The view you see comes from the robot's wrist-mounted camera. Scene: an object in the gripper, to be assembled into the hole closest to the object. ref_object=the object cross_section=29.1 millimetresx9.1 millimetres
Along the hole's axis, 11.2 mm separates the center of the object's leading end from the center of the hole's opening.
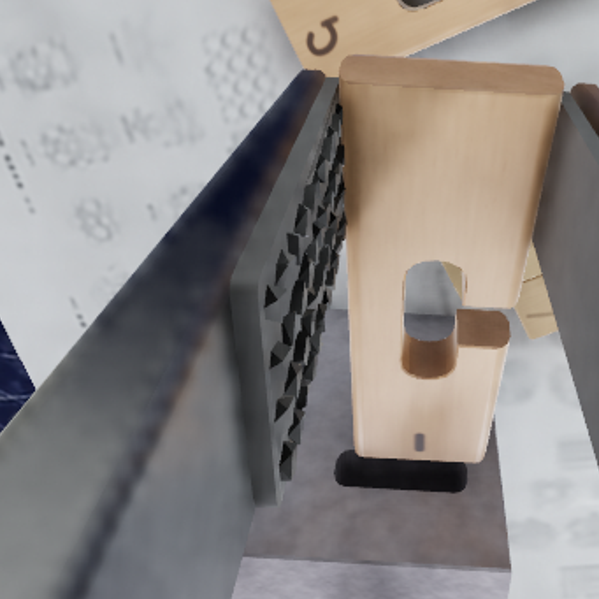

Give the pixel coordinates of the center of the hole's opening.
(401, 470)

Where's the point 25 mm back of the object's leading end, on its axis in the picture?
(425, 374)

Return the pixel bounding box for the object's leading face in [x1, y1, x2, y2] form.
[354, 421, 485, 463]

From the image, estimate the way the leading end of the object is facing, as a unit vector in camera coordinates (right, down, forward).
[-0.05, 0.77, 0.63]

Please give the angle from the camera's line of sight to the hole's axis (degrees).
43

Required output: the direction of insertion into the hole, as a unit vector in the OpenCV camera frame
[-0.05, 0.91, 0.41]

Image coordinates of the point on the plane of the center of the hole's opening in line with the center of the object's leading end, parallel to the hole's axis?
(417, 478)

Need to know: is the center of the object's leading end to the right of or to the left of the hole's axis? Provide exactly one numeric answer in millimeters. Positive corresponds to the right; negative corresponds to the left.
4

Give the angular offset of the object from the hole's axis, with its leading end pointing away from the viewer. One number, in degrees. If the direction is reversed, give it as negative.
15

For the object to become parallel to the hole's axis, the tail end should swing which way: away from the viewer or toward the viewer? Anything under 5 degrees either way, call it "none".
away

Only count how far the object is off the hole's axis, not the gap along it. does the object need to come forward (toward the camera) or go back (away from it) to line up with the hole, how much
back, 2 mm

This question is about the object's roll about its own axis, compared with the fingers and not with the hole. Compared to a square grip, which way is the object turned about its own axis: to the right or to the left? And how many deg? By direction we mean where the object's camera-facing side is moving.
1 degree left

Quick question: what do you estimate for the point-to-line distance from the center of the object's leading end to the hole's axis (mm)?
4

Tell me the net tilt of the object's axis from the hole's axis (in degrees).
15
